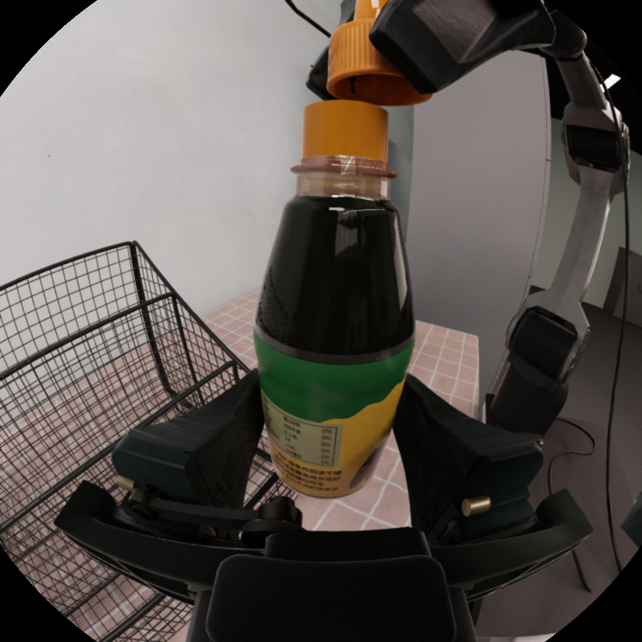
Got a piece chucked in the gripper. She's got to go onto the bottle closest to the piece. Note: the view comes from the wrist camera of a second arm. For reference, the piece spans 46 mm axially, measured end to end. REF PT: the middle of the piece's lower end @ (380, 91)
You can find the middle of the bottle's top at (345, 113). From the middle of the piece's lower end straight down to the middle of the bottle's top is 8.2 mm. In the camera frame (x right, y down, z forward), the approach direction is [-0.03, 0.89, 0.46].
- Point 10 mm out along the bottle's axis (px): (346, 84)
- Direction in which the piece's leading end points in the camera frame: [-0.01, 0.88, 0.47]
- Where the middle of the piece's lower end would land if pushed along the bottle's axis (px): (379, 115)
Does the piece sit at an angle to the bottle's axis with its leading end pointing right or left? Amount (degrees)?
Right, 1°
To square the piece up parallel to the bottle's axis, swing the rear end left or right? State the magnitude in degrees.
Right, 1°
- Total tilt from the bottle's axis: 1°
